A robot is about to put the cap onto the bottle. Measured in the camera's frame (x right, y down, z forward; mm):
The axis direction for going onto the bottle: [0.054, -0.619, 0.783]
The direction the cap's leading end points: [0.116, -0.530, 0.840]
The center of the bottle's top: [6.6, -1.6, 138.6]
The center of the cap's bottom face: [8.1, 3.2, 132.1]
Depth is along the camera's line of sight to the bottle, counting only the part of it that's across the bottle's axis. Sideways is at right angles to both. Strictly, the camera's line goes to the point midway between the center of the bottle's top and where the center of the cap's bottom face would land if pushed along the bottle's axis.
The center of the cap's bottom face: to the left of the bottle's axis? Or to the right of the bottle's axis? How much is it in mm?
right, 2.0 mm
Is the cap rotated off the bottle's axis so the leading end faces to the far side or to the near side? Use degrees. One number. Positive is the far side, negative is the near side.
6
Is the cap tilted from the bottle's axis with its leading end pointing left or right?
right
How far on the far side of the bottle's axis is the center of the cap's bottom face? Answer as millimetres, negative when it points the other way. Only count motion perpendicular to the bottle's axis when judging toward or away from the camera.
-0.3
